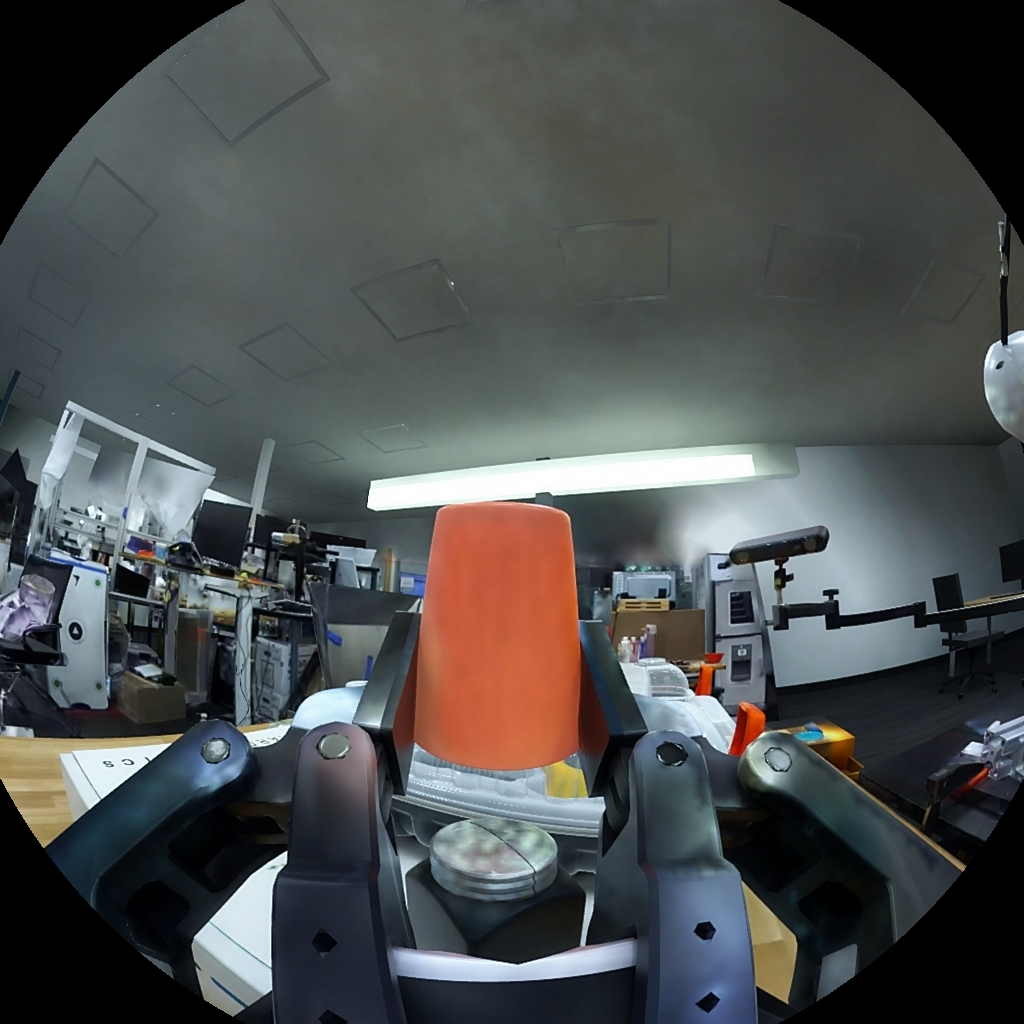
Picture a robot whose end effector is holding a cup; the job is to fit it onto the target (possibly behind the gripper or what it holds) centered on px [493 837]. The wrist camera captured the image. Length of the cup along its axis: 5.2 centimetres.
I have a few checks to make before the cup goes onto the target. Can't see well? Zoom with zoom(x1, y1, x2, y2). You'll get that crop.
zoom(200, 370, 790, 960)
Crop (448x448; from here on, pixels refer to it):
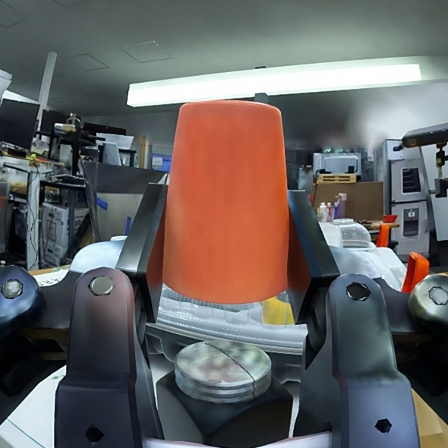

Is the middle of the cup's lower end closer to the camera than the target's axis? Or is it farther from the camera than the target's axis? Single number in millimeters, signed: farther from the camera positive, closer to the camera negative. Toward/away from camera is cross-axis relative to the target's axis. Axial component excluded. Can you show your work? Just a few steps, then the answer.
Lower end at (224, 275), target at (222, 355)
Gap along the axis ≈ 27.6 mm
Pushed straight on, it lands at (223, 349)
Its miss has a component of 5.7 px farther from the camera
Scale that way ≈ 1.46 px/mm
Offset = 5.7 / 1.46 = 3.9 mm
So: 3.9

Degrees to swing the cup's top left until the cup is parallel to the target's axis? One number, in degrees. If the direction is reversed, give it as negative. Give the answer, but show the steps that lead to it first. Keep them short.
Lower end at (224, 275)
50 mm back along its center line: (229, 115)
If it were straight, that would be at (229, 118)
The difference has a component of 0.1 px right
At about 3.24 px/mm, that's 0.1 / 3.24 = 0.0 mm
Its top leans asin(0.0 / 50) = 0° that way
So: 0

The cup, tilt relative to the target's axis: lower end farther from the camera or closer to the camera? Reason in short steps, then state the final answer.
If it were straight, the cup would be seen about 73° from end-on
It's seen about 66° from end-on
Its top leans 73 - 66 = 7° closer to the camera, so its lower end points farther from the camera
So: farther
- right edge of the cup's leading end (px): (290, 275)
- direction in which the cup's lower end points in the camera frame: [-0.03, 0.99, -0.14]
